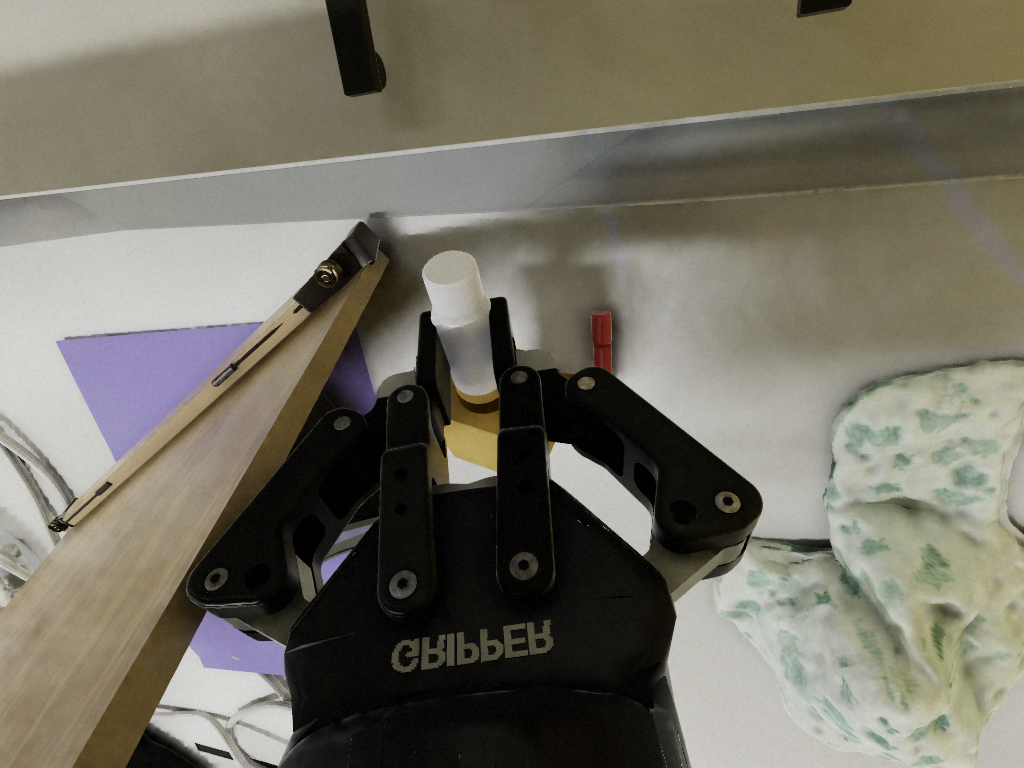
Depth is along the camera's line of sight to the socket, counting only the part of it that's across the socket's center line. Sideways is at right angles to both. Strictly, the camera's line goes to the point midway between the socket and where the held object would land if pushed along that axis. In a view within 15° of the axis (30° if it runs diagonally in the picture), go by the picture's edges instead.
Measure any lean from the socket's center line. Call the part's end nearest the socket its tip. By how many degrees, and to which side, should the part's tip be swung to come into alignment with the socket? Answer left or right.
7.4 degrees, right
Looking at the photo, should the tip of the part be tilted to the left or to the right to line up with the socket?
To the right.
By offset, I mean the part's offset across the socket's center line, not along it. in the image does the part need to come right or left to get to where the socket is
right
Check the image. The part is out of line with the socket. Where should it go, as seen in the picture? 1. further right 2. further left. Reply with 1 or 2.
1
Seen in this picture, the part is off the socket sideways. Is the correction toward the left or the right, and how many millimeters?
Toward the right, 1.7 mm
